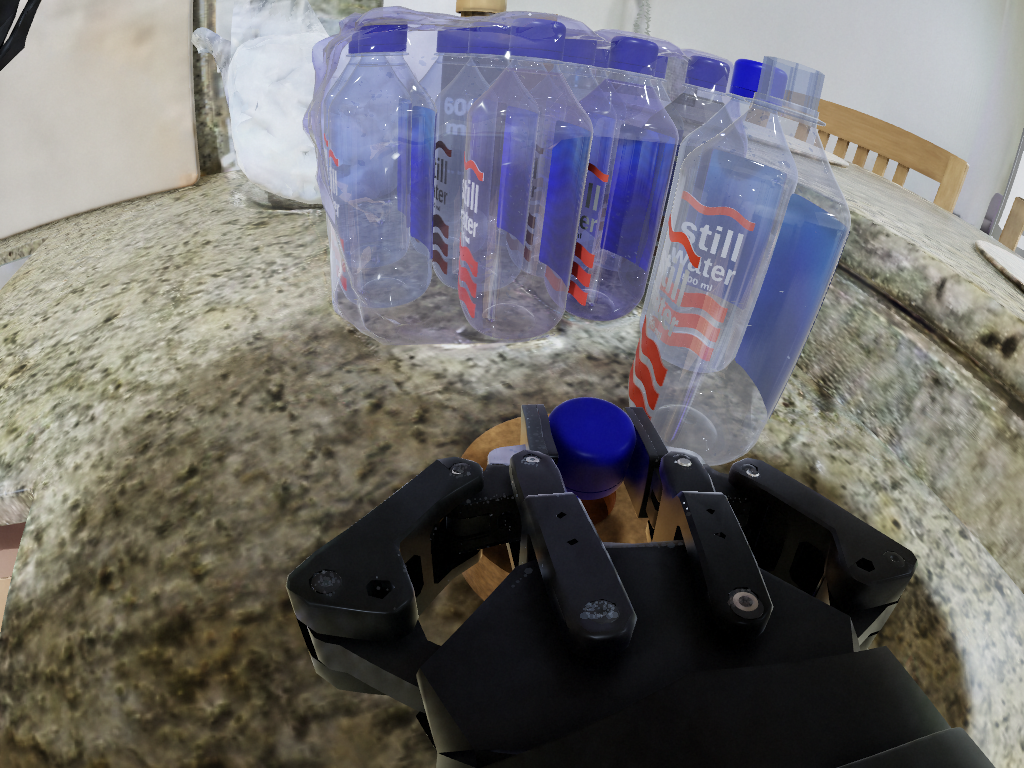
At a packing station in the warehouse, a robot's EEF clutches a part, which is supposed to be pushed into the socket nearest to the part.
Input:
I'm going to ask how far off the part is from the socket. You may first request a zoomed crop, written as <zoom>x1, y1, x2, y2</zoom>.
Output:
<zoom>460, 390, 670, 600</zoom>
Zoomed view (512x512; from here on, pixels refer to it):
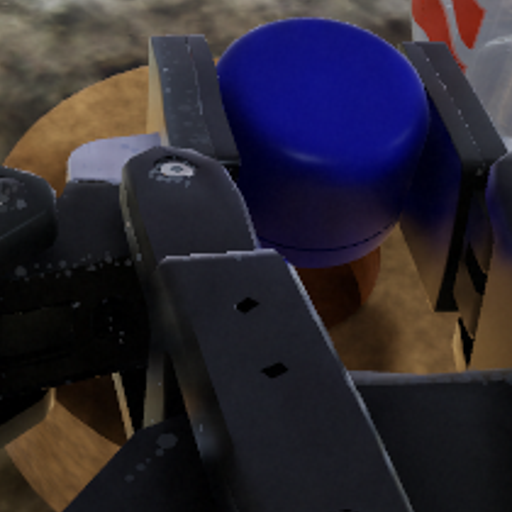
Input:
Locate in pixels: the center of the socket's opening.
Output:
x=263, y=240
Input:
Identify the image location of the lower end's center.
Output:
x=299, y=185
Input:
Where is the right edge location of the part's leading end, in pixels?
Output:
x=401, y=210
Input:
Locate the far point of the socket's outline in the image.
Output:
x=286, y=159
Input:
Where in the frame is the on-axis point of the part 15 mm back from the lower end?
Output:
x=318, y=111
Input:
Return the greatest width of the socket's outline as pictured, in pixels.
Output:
240 px
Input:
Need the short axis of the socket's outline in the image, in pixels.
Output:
180 px
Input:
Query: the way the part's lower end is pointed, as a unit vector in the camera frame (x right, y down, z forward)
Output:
[-0.06, 0.76, 0.65]
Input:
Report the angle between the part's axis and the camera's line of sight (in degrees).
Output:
41°
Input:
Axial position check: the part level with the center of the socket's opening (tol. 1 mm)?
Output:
no
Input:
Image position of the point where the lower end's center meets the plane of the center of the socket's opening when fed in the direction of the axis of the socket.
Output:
x=289, y=223
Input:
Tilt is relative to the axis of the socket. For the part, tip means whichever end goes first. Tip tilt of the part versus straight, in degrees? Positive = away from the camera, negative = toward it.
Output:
+3°
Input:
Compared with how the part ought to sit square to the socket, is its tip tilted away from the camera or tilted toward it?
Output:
Away from the camera
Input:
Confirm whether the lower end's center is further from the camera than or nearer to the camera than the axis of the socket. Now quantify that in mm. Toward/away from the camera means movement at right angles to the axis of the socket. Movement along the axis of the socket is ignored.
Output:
further, 4 mm
